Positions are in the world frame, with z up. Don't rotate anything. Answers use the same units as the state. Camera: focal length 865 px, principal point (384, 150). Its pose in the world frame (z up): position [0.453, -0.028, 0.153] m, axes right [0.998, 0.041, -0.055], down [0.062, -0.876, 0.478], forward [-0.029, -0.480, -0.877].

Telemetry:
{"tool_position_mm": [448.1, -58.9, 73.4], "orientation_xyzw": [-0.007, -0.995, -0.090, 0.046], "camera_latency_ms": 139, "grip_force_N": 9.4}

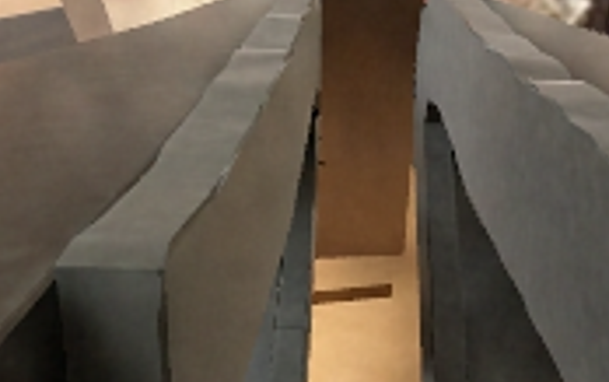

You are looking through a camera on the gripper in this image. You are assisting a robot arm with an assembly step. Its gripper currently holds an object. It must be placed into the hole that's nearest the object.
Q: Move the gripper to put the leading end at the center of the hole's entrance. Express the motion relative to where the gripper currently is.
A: [-1.7, -5.2, 2.1]
